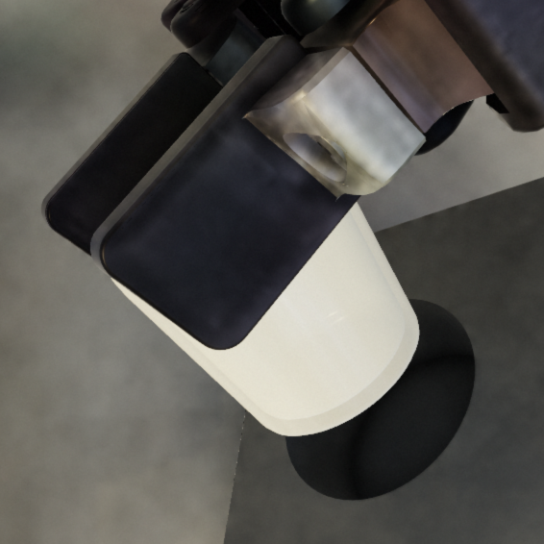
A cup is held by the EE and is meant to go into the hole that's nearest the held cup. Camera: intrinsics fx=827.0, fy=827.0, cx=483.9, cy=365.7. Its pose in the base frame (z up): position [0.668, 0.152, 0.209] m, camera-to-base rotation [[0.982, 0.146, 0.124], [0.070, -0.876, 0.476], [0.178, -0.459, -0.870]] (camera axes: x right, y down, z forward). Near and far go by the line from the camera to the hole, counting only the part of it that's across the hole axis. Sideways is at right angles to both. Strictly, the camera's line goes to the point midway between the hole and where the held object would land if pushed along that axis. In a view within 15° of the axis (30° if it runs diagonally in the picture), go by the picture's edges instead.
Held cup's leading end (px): [344, 373]
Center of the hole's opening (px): [375, 394]
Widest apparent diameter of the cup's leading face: 182 px
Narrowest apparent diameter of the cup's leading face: 87 px
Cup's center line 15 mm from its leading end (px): [298, 312]
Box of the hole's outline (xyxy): [285, 299, 475, 500]
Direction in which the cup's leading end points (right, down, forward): [0.44, 0.71, 0.55]
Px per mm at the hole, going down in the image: 5.4
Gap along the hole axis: 5.8 mm
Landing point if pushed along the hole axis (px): [361, 387]
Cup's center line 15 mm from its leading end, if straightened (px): [293, 333]
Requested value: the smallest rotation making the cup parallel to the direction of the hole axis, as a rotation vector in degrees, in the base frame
[15, 3, 11]
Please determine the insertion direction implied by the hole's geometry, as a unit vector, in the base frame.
[0.59, 0.00, -0.81]
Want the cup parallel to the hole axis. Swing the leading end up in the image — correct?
Yes
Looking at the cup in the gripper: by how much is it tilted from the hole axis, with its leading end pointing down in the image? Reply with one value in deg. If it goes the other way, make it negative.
+12.6
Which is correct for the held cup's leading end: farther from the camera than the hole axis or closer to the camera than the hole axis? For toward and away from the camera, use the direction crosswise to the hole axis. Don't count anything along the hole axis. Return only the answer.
Farther
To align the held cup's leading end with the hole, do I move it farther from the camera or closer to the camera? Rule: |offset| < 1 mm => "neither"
Closer
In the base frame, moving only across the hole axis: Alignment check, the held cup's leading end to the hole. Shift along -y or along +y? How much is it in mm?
-y, 2.0 mm
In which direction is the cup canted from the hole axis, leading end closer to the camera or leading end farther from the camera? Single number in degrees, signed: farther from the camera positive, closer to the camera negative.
-14.9
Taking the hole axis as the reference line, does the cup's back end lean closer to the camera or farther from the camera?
Farther
